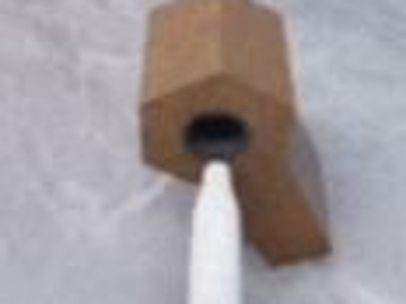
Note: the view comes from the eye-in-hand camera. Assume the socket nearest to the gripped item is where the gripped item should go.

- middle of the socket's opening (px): [215, 136]
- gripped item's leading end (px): [217, 151]
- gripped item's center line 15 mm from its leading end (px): [216, 220]
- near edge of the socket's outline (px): [215, 114]
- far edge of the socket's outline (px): [216, 157]
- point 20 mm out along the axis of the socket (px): [217, 216]
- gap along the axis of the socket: 1.4 mm
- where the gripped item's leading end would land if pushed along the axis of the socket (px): [217, 146]
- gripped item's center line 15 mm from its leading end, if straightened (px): [219, 210]
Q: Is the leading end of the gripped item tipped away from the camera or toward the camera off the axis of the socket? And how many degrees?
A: toward, 11°
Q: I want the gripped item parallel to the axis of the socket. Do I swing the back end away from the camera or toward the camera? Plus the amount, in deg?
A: toward, 11°
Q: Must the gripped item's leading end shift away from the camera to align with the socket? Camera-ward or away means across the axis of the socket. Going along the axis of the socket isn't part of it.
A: no
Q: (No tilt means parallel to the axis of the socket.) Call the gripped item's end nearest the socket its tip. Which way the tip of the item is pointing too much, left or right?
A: It points too much to the right.
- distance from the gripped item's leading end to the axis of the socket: 2.8 mm
